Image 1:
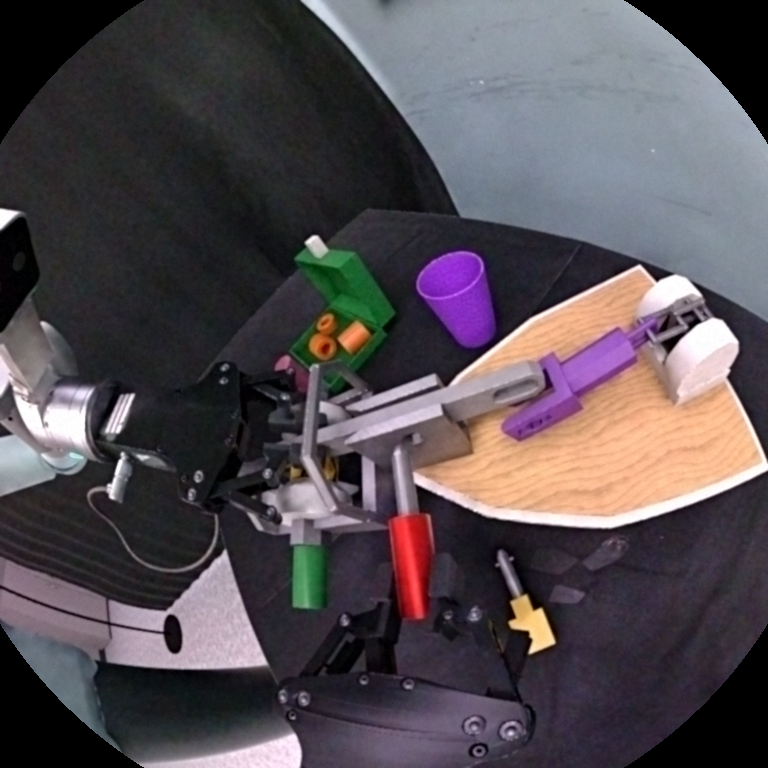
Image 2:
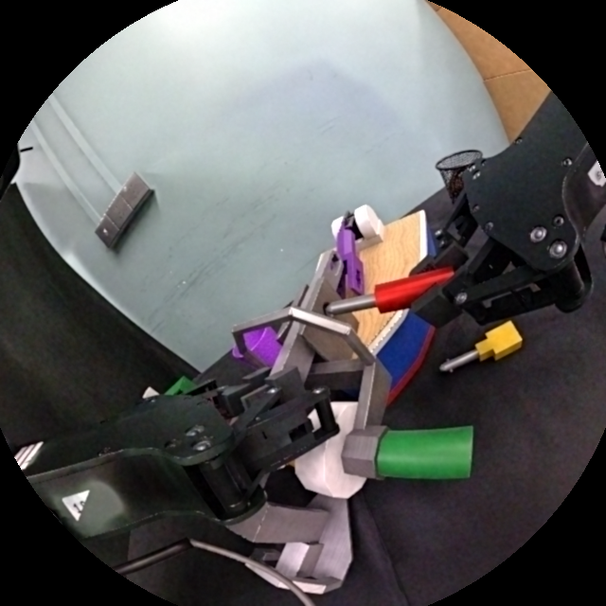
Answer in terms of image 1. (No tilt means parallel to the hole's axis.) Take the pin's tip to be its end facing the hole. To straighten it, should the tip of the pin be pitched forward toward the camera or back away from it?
The tip should be pitched back away from the camera.

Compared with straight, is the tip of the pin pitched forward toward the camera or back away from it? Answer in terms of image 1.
The tip is pitched forward toward the camera.

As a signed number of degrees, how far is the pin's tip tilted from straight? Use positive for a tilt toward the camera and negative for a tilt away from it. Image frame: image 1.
+4°

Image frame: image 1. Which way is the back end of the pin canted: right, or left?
It's canted right.

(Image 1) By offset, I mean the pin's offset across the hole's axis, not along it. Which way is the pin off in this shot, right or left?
It's off to the left.

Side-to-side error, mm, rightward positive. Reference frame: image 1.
-6 mm

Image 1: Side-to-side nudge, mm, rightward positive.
6 mm

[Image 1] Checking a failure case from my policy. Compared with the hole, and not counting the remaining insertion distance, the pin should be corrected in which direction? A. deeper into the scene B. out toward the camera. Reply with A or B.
A

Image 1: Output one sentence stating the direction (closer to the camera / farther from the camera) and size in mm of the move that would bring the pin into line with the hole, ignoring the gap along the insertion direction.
Move it 2 mm farther from the camera.

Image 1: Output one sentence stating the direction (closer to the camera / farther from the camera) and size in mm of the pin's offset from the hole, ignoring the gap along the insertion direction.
The pin is 2 mm closer to the camera.
